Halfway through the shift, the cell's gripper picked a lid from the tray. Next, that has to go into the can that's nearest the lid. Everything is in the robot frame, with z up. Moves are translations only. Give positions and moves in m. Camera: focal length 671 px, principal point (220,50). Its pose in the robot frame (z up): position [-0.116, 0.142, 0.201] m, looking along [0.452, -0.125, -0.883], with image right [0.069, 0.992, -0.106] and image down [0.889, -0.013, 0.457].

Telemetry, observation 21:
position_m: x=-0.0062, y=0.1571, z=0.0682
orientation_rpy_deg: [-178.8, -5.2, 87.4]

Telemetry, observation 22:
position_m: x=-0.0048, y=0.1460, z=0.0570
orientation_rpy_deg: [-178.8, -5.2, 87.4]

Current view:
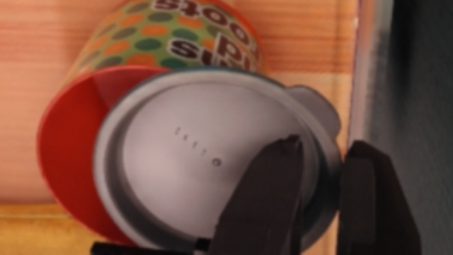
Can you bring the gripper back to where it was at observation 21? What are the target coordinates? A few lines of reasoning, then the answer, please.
Now at x=-0.0048, y=0.1460, z=0.0570
Move by x=-0.0014, y=0.0111, z=0.0112
x: -0.0048 - 0.0014 = -0.0062
y: 0.1460 + 0.0111 = 0.1571
z: 0.0570 + 0.0112 = 0.0682
Final answer: x=-0.0062, y=0.1571, z=0.0682
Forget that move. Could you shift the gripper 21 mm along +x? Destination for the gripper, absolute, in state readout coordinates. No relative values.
x=0.0162, y=0.1460, z=0.0570
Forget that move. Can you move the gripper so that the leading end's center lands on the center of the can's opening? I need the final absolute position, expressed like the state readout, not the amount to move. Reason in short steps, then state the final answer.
Now at x=-0.0048, y=0.1460, z=0.0570
Move by x=0.0016, y=-0.0200, z=-0.0014
x: -0.0048 + 0.0016 = -0.0032
y: 0.1460 - 0.0200 = 0.1260
z: 0.0570 - 0.0014 = 0.0556
Final answer: x=-0.0032, y=0.1260, z=0.0556
